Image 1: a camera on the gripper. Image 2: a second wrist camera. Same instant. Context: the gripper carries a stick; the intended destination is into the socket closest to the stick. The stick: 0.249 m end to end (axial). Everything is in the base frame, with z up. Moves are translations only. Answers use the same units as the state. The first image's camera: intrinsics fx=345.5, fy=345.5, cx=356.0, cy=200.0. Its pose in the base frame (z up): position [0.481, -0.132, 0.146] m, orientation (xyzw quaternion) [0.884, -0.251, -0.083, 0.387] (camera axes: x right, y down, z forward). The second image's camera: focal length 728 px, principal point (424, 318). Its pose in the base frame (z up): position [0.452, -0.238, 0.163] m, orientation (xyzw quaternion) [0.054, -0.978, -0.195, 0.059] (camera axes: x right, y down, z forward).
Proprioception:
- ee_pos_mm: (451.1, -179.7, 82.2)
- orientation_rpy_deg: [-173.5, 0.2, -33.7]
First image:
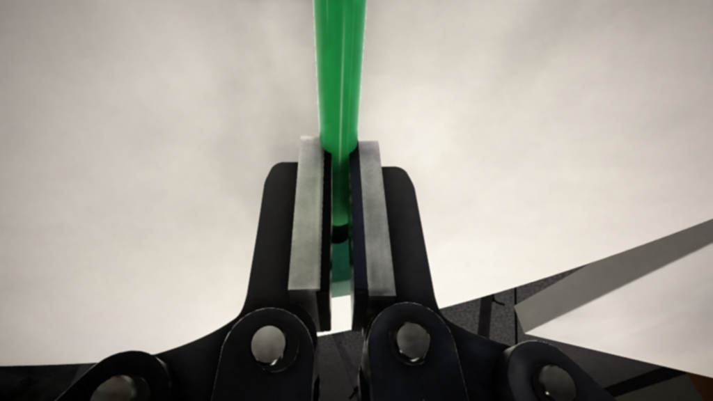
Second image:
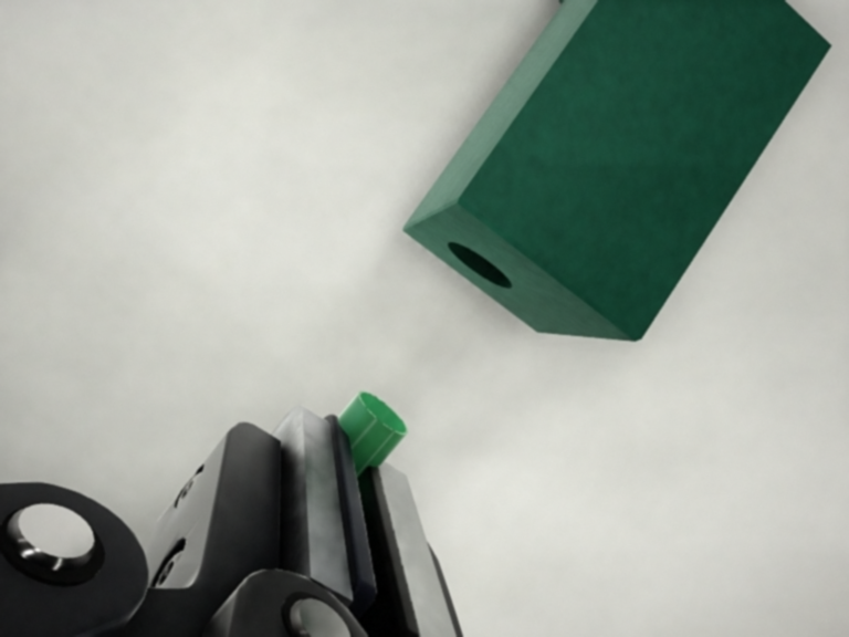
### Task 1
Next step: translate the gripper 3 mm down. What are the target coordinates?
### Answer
(451.1, -179.7, 79.2)

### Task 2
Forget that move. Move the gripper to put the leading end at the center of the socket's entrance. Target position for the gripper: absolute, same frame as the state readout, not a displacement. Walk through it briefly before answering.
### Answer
Now at (451.1, -179.7, 82.2)
Move by (-11.4, -16.9, -10.8)
x: 451.1 - 11.4 = 439.7
y: -179.7 - 16.9 = -196.6
z: 82.2 - 10.8 = 71.4
So: (439.7, -196.6, 71.4)
